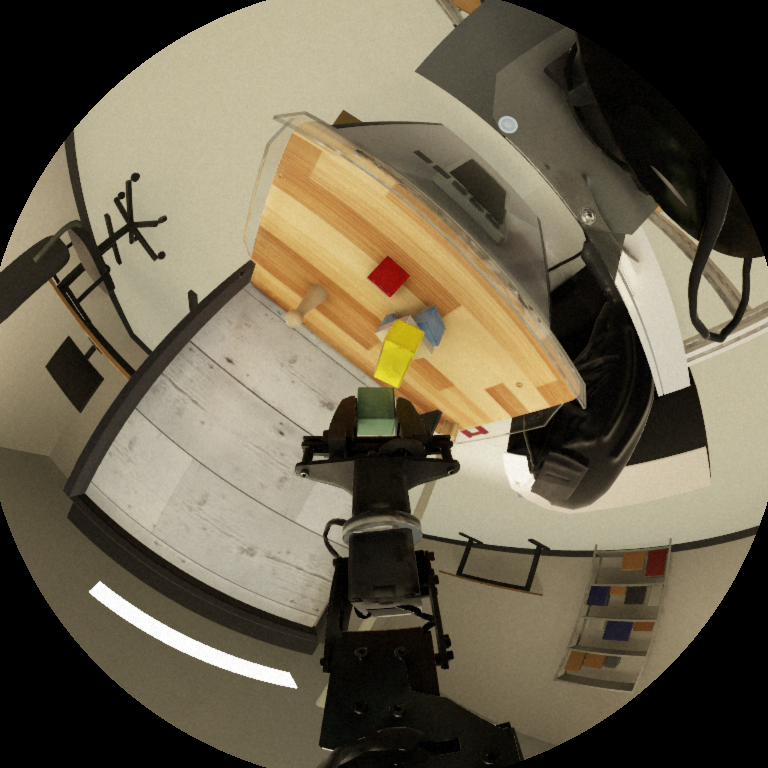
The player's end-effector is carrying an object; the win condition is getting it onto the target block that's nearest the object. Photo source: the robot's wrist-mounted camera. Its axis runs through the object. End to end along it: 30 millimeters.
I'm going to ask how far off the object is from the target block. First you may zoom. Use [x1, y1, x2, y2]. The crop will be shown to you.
[320, 330, 450, 460]
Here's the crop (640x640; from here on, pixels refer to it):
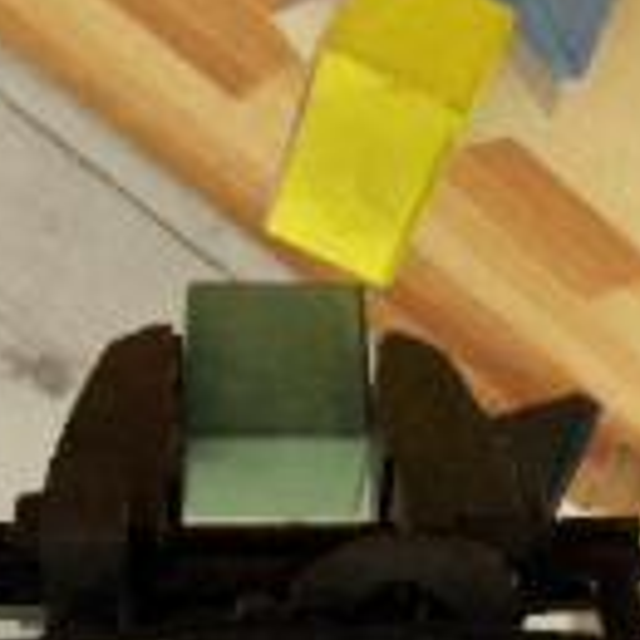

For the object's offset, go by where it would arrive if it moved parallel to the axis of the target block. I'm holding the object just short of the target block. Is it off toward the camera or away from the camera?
It's off away from the camera.

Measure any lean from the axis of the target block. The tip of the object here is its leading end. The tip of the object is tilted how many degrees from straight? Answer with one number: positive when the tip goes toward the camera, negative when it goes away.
-9°

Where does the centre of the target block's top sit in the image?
(353, 181)

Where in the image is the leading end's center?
(272, 328)

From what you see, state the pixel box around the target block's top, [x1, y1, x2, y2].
[259, 46, 466, 292]

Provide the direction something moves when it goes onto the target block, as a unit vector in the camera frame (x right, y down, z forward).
[0.39, -0.75, 0.53]

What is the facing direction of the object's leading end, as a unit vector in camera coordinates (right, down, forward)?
[-0.04, -0.80, 0.60]

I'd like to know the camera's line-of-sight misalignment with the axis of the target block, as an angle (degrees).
54 degrees

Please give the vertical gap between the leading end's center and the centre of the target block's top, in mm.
33 mm

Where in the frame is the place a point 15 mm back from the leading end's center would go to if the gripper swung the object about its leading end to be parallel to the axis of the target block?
(235, 398)

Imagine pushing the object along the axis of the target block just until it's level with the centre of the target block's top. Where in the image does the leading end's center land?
(345, 189)
